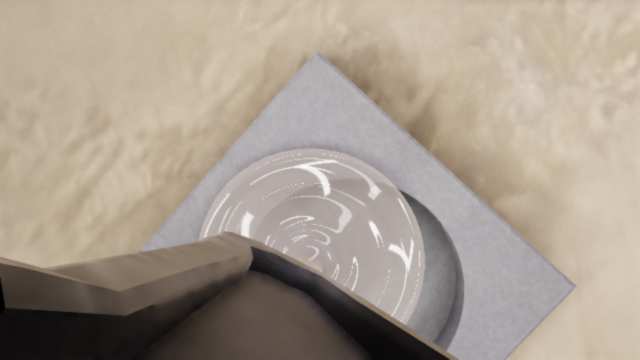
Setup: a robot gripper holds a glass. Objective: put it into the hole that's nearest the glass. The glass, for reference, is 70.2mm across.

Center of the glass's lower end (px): (310, 261)
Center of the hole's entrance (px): (349, 291)
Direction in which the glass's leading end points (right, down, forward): [0.06, -0.09, 0.99]
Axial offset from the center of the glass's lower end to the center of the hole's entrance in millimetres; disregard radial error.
Unclear when looking along the axis: roughly 0 to 21 mm. A side view would settle it.
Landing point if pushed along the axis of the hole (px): (311, 259)
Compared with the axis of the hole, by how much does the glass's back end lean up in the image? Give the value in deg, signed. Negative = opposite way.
0
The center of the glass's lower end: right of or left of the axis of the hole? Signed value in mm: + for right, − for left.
-12.3
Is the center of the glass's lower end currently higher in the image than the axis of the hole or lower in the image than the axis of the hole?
Higher
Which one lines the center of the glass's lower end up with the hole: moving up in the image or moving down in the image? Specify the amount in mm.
10.3 mm down
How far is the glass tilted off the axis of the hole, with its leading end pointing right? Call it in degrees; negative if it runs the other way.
1
